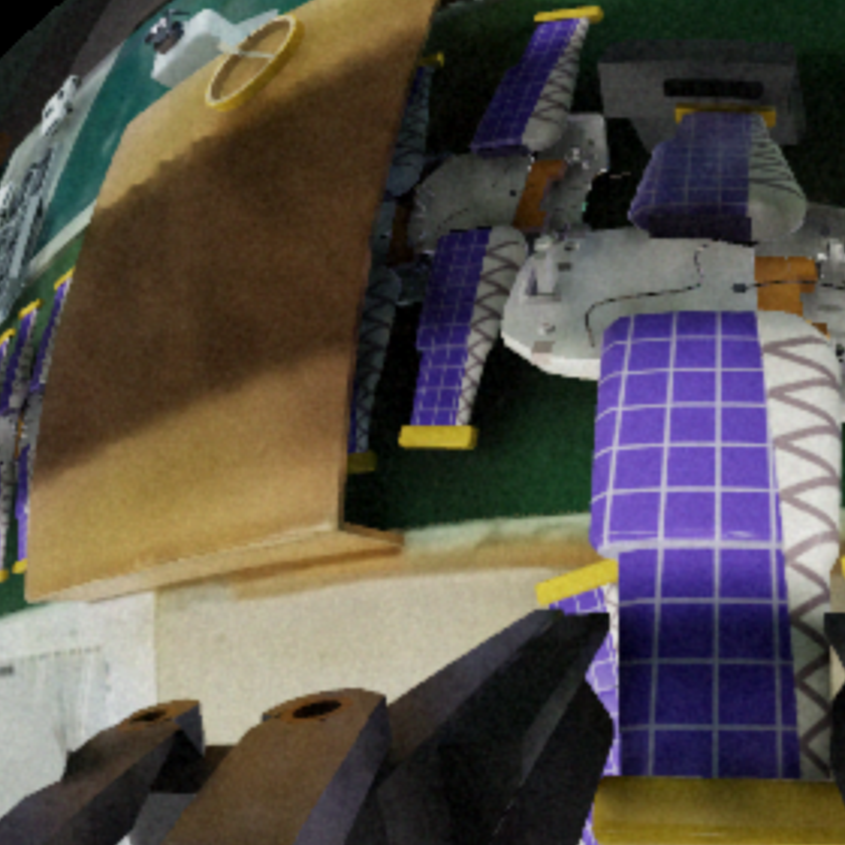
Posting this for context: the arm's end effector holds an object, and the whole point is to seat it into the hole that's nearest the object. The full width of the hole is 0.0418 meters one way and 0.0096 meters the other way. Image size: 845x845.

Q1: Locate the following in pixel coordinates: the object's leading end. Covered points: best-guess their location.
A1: (725, 110)
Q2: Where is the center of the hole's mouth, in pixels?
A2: (712, 88)
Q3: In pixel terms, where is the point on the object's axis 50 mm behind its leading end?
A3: (725, 147)
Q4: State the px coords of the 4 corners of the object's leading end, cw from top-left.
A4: (675, 101), (775, 105), (773, 121), (675, 117)
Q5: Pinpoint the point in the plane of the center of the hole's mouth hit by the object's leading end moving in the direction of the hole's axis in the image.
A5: (726, 100)
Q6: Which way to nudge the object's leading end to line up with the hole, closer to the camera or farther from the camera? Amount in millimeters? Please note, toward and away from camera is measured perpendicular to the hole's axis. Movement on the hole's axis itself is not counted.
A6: Closer, 5.0 mm
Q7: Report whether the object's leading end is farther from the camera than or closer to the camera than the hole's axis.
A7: Farther
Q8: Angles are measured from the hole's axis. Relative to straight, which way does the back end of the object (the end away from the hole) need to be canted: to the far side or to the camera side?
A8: Far side
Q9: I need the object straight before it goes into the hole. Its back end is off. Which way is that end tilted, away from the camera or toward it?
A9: Toward the camera.
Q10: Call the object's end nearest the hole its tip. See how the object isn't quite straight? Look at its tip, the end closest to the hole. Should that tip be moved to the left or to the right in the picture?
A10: Right
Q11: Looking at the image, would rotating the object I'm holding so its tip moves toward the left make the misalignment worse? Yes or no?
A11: Yes
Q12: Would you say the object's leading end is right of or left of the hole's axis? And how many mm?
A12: Right, 6.7 mm
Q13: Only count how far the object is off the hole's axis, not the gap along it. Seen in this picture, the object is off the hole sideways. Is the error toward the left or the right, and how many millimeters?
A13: Toward the right, 6.7 mm
